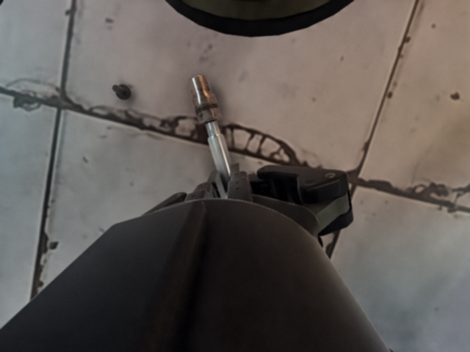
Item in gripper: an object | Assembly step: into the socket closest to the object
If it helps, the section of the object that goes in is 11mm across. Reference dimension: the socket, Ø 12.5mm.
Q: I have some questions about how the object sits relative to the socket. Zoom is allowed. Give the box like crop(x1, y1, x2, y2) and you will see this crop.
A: crop(180, 70, 280, 170)
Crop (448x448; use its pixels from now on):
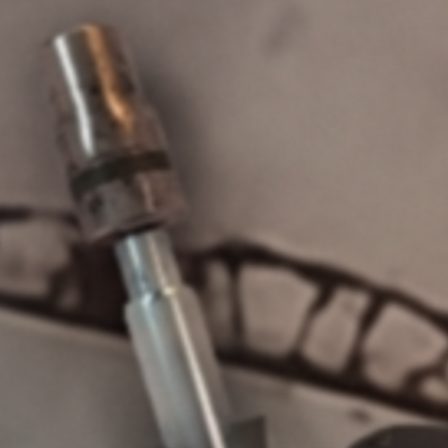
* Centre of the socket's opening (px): (138,230)
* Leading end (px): (140,240)
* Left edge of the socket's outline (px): (108,239)
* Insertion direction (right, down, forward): [-0.30, -0.94, -0.14]
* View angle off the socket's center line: 81 deg
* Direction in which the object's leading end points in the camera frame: [-0.29, -0.95, -0.06]
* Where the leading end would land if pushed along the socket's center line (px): (136,228)
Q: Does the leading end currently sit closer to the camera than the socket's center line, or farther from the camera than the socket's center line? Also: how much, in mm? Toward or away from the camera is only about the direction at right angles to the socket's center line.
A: Hard to tell from this view: probably between 8 mm closer and 10 mm farther. A closer look or another angle would help.
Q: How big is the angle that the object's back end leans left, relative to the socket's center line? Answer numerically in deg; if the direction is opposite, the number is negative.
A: 1
